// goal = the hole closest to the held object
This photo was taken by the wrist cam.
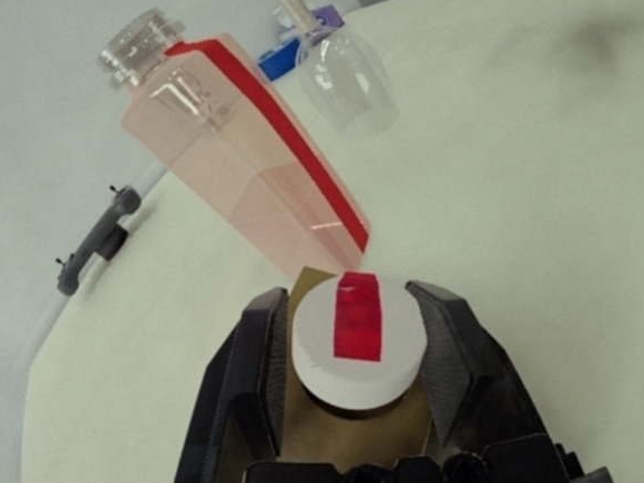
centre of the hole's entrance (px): (358, 361)
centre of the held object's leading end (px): (357, 348)
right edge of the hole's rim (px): (417, 369)
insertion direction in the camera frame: [0.09, 0.56, 0.82]
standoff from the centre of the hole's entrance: 12 mm
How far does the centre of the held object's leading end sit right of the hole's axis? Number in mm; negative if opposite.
-1
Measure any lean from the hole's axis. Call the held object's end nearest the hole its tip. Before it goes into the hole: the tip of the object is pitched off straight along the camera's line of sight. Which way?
Toward the lens
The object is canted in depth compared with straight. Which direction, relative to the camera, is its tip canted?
Toward the camera
